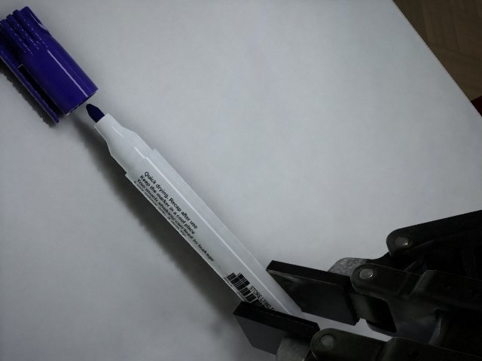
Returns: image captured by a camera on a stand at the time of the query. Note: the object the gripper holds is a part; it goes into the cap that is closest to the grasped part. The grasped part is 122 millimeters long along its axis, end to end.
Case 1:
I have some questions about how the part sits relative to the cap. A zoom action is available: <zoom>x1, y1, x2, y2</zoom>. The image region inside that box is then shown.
<zoom>50, 60, 160, 170</zoom>
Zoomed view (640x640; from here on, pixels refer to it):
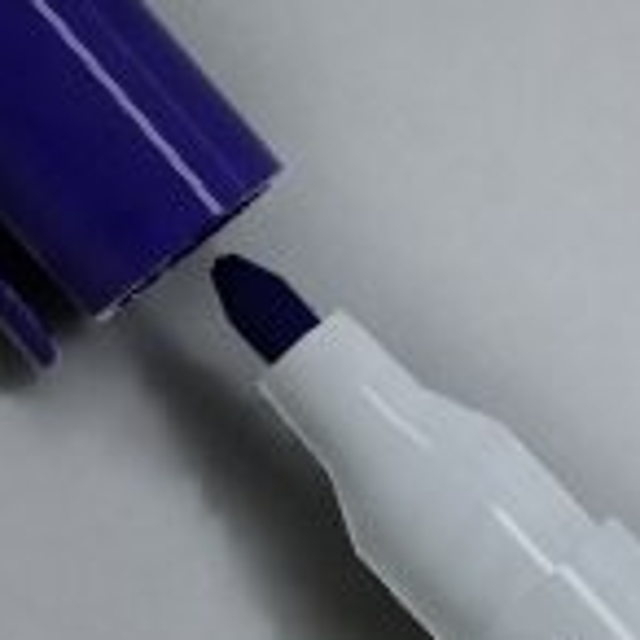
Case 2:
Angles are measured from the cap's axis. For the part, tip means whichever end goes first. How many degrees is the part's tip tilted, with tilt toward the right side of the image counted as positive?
-2°
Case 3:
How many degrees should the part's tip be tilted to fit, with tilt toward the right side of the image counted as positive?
2°
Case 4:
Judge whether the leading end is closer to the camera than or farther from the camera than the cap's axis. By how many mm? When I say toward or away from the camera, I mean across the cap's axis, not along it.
Hard to tell from this view: somewhere between 24.0 mm closer and 4.0 mm farther. I'd look again from closer, or from another side.
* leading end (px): (216, 257)
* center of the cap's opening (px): (191, 247)
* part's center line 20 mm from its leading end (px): (435, 494)
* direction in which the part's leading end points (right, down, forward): [-0.66, -0.74, -0.17]
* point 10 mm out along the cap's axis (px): (296, 369)
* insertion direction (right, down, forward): [-0.61, -0.76, -0.24]
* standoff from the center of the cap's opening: 1.5 mm
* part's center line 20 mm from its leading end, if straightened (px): (425, 501)
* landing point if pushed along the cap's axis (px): (200, 238)
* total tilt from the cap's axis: 5°
